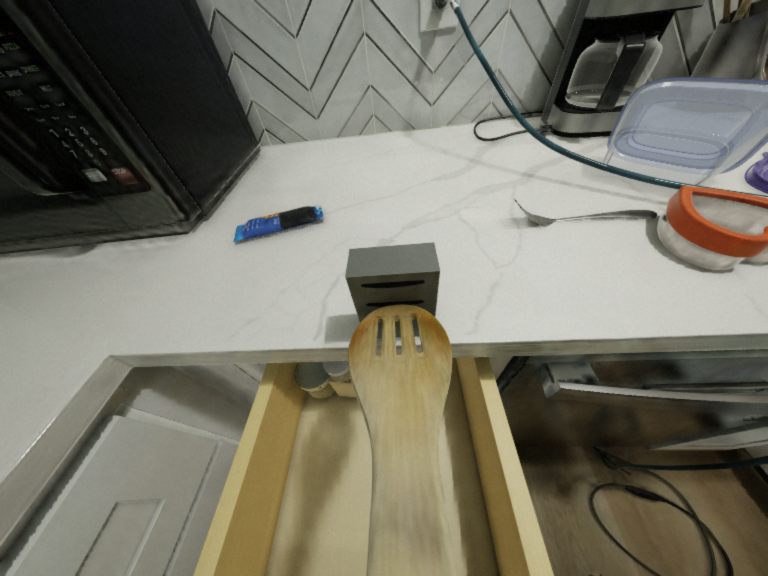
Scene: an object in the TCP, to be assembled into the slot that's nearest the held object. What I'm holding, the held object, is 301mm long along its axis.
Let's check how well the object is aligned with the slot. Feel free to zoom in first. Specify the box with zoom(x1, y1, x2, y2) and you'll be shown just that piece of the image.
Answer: zoom(250, 270, 520, 540)
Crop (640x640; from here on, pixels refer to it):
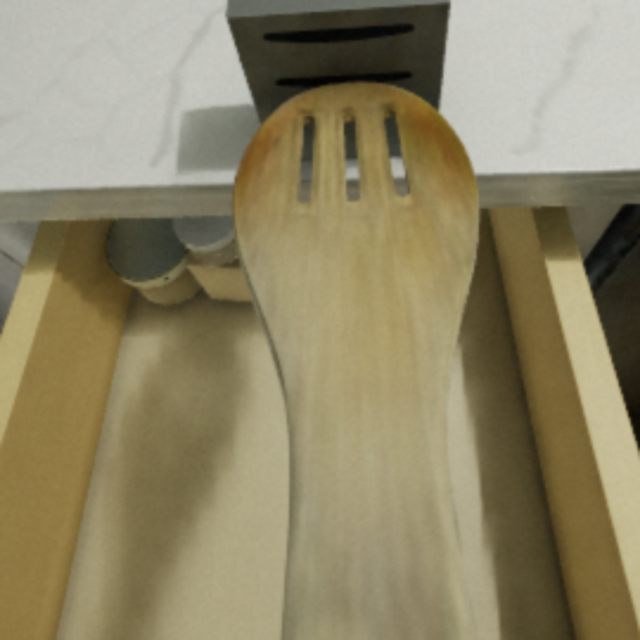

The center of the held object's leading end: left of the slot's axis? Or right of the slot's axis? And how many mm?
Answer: 2 mm right

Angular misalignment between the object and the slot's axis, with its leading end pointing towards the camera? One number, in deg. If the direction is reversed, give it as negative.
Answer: -24

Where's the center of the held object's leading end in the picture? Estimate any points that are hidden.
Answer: [347, 84]

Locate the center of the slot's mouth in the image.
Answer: [343, 80]

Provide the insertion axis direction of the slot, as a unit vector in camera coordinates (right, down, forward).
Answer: [0.01, -0.75, 0.66]

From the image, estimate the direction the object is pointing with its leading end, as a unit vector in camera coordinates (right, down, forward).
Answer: [0.02, -0.42, 0.91]

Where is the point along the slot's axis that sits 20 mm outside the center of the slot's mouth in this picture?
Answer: [344, 131]

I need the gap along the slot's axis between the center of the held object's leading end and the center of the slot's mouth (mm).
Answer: 2

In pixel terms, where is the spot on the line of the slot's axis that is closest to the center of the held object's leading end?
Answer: [343, 84]

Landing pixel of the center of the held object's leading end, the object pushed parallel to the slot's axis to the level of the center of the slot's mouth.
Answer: [347, 80]
